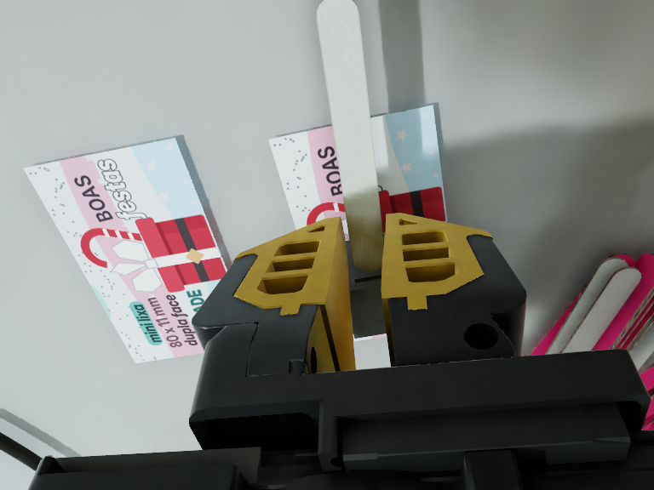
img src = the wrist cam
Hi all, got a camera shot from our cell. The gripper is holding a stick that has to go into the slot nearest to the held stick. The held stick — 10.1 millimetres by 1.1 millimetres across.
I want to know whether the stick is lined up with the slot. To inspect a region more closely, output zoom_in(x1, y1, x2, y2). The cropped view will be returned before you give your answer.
zoom_in(300, 150, 440, 290)
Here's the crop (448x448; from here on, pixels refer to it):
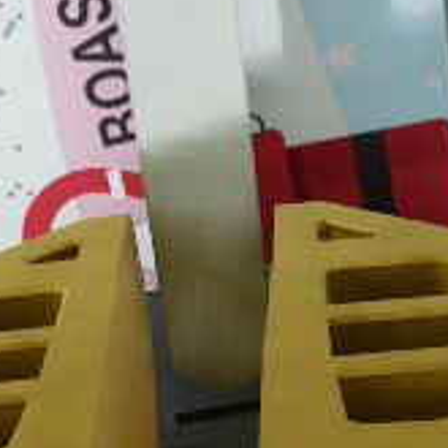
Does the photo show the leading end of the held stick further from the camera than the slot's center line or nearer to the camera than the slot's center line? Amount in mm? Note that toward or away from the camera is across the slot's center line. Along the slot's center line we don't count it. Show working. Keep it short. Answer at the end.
Leading end at x=226, y=385, slot at x=230, y=410
Gap along the axis ≈ 1.3 mm
Pushed straight in, it lands at x=228, y=395
Its miss has a component of 15.1 px further from the camera
Scale that way ≈ 6.51 px/mm
Offset = 15.1 / 6.51 = 2.3 mm
Answer: further, 2.3 mm
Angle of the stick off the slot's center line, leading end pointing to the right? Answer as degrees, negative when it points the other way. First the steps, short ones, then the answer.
Leading end at x=226, y=385
30 mm back along its center line: x=191, y=116
If it were straight, that would be at x=166, y=123
The difference has a component of 25.6 px to the right
At about 11.42 px/mm, that's 25.6 / 11.42 = 2.2 mm
Its back end leans asin(2.2 / 30) = 4° that way, so its leading end points to the left
Answer: -4
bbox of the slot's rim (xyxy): [174, 394, 286, 426]
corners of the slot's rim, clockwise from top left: x=174, y=414, x=284, y=394, x=286, y=406, x=175, y=426
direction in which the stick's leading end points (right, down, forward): [0.14, 0.81, 0.57]
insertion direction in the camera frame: [0.22, 0.79, 0.57]
